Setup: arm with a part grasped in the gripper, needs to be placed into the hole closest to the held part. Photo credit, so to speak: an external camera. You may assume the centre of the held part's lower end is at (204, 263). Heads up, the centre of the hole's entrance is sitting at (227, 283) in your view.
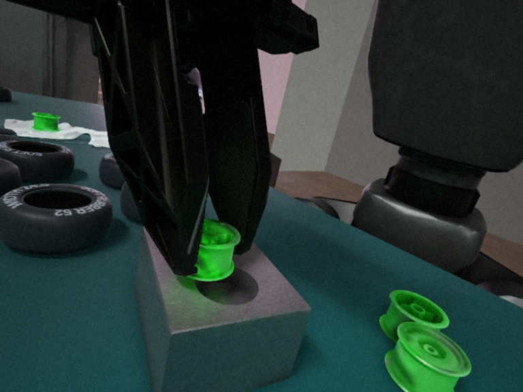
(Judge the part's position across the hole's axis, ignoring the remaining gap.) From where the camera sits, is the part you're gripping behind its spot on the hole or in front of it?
Behind
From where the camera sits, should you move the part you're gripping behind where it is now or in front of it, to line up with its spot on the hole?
In front
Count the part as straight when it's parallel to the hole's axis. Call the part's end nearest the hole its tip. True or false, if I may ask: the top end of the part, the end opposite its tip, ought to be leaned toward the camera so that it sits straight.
False
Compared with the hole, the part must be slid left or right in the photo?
Right
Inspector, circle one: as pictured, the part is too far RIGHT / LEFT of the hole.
Left
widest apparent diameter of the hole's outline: 65 px
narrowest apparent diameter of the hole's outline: 38 px
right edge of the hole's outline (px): (258, 288)
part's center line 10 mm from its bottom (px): (209, 237)
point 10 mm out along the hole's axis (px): (233, 257)
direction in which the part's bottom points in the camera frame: [-0.22, 0.92, 0.32]
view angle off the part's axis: 57°
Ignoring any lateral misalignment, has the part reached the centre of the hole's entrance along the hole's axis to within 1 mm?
no
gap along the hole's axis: 3.4 mm
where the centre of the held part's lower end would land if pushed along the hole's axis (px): (203, 271)
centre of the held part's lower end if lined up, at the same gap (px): (229, 274)
